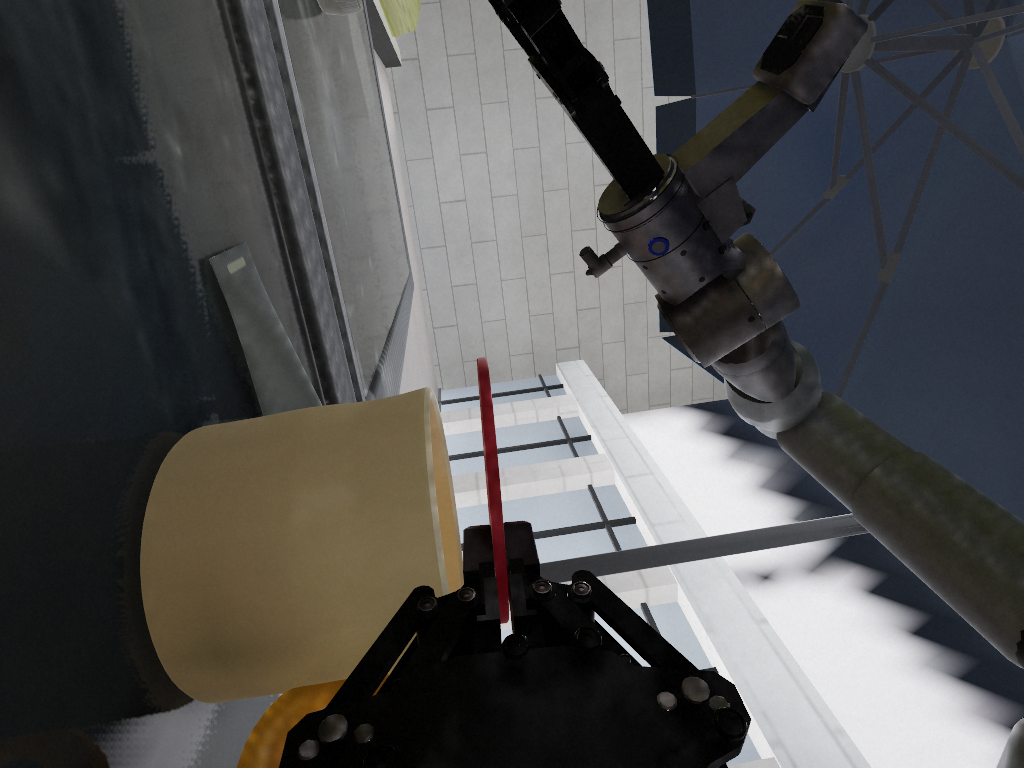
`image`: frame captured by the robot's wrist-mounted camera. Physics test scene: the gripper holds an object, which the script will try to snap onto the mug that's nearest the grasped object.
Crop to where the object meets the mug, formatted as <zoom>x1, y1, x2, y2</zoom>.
<zoom>180, 158, 790, 768</zoom>
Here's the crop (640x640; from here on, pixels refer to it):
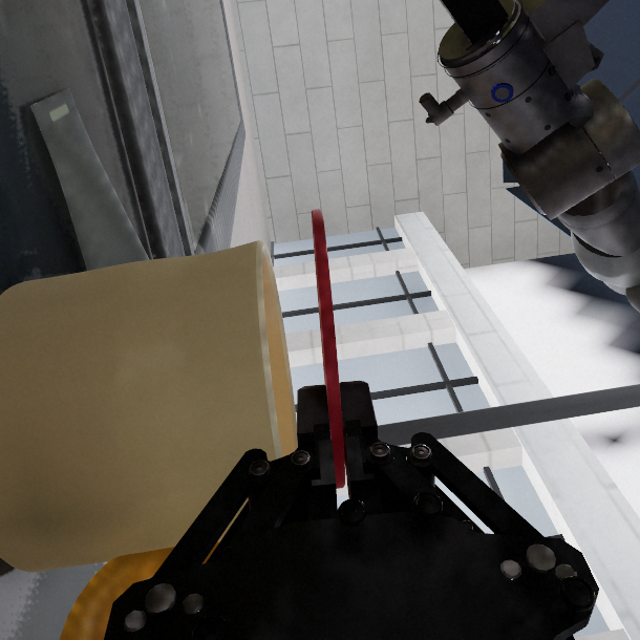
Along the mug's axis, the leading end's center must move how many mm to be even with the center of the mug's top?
13.9 mm
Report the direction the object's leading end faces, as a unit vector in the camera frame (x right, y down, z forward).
[-0.99, 0.08, -0.06]
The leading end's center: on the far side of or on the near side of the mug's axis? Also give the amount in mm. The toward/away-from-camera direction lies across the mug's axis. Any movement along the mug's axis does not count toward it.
Unclear from this view: somewhere between 16.0 mm to the near side and 5.0 mm to the far side. A closer look or another angle would help.
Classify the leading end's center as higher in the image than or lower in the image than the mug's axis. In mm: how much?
9.6 mm higher
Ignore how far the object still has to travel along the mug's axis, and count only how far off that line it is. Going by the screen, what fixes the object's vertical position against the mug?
Bring it lower
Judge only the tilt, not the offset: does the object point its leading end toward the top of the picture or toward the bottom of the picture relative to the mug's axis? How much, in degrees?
3.5° up
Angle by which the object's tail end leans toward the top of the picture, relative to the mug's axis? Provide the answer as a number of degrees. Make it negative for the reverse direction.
-3.5
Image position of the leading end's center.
x=322, y=343
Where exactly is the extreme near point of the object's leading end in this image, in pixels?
x=322, y=339
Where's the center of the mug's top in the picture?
x=284, y=379
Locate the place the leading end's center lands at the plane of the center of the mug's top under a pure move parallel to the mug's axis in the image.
x=280, y=350
